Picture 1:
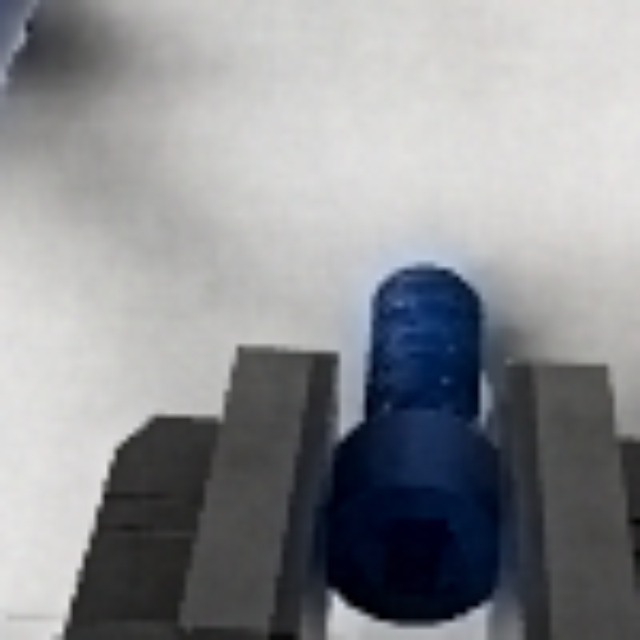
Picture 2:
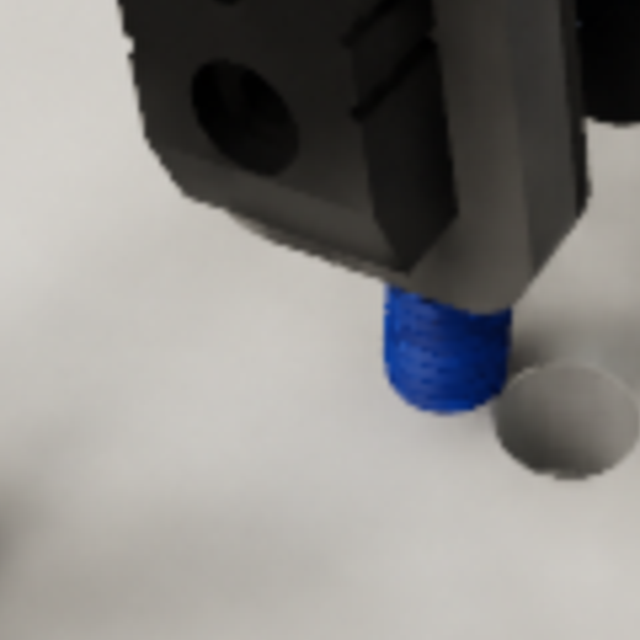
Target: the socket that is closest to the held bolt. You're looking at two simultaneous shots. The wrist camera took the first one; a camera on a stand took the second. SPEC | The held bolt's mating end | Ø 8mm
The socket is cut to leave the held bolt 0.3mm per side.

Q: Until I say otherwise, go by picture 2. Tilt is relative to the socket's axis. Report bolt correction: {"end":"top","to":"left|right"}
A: {"end":"top","to":"left"}
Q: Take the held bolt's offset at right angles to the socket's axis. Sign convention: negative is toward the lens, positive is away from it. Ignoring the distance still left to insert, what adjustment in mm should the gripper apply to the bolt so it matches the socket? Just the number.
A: -4
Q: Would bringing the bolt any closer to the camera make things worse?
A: No
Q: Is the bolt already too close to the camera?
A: No
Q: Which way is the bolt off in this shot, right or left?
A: It's off to the left.
